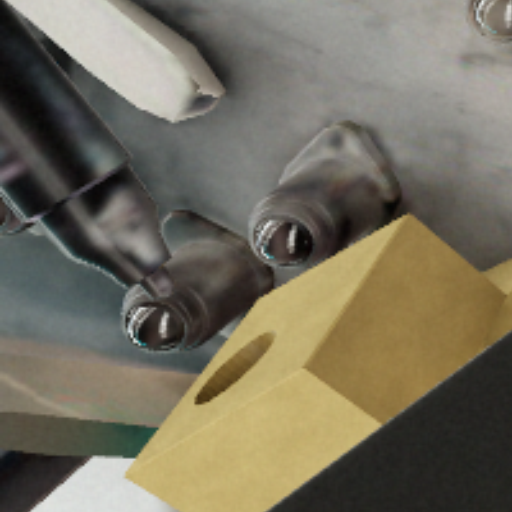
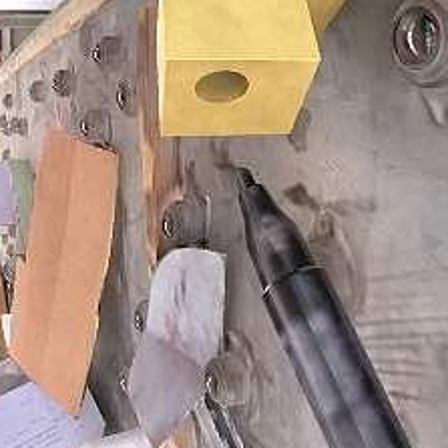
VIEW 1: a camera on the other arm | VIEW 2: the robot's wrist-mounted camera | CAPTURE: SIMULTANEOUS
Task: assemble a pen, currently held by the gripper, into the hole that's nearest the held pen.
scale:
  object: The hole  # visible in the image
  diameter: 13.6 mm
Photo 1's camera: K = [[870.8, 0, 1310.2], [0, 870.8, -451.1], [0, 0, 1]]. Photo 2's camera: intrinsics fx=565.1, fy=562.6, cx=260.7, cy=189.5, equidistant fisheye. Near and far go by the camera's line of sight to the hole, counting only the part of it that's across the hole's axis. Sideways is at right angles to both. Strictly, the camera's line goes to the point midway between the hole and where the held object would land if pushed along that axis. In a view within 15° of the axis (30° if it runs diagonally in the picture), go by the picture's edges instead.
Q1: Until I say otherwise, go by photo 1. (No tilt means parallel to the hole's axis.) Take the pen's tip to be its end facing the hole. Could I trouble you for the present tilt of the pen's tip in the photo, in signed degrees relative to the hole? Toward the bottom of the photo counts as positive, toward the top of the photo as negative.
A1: +9°

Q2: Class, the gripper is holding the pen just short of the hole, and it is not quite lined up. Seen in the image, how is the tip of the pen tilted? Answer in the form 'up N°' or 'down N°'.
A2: down 9°

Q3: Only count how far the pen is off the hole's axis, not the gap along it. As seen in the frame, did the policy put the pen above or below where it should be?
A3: Above

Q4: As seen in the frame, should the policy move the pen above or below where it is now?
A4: Below

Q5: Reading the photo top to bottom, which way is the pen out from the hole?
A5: Toward the top

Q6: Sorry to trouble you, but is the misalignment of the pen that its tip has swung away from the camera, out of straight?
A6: No
